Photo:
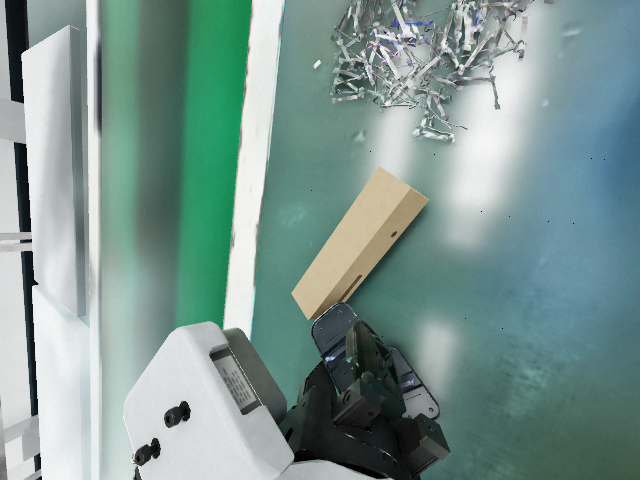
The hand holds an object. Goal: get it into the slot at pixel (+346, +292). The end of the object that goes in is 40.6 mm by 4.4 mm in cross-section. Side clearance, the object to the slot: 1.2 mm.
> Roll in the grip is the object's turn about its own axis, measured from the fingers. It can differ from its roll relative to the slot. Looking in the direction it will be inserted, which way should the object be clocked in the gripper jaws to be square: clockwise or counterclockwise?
Counterclockwise
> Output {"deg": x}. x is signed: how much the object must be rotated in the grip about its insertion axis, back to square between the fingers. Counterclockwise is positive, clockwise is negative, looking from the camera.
{"deg": 15}
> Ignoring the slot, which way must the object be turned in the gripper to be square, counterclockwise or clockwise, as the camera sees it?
It must be turned counterclockwise in the gripper.
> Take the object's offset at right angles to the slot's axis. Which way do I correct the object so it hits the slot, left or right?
right
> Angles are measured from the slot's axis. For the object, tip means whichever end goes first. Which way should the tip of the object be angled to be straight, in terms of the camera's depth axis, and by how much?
Toward the camera, 10°
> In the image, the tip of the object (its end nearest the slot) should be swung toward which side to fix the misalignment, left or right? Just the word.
left
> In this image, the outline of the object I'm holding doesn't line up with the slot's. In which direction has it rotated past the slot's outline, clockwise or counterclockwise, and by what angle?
Clockwise, 24°.
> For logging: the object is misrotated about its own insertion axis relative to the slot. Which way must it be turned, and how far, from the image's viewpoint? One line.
counterclockwise 24 degrees
